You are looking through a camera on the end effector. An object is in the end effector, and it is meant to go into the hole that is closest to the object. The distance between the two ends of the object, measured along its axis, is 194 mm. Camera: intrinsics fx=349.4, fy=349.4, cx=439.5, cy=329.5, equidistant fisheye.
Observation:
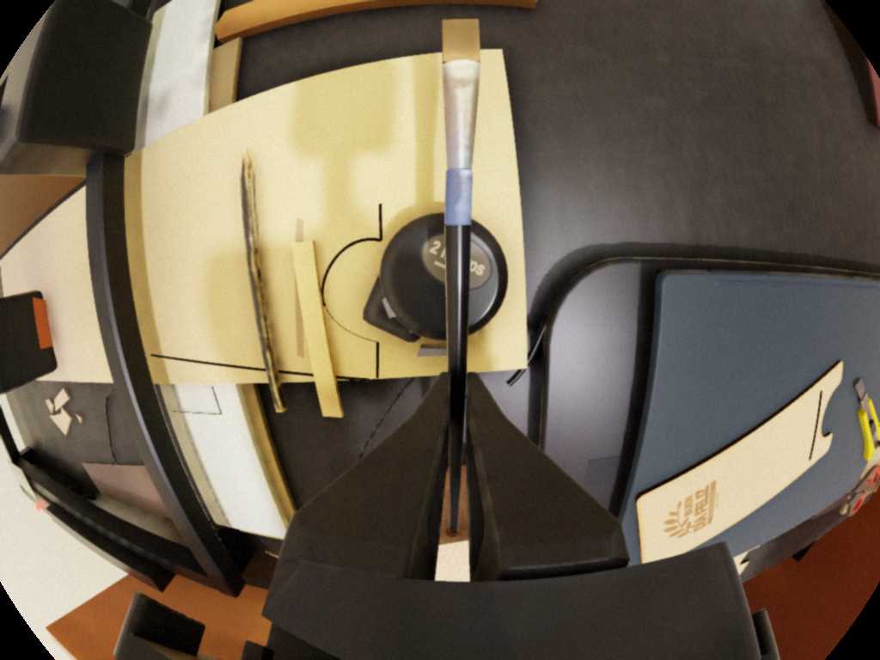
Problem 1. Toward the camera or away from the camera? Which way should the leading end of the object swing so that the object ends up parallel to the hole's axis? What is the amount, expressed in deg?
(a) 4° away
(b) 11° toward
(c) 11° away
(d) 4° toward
d
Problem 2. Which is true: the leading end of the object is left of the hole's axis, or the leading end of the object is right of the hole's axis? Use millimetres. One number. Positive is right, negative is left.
0.6
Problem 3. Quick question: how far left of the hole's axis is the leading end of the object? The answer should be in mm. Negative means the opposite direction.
-0.6
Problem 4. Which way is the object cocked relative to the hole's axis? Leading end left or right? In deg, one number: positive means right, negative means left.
0
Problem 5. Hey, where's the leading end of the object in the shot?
(453, 530)
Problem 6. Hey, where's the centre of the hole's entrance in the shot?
(452, 532)
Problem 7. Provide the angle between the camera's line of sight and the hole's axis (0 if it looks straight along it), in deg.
42°
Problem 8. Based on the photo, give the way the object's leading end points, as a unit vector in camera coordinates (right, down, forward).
[0.00, 0.95, 0.32]
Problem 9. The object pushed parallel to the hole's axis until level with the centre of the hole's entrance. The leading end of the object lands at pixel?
(453, 532)
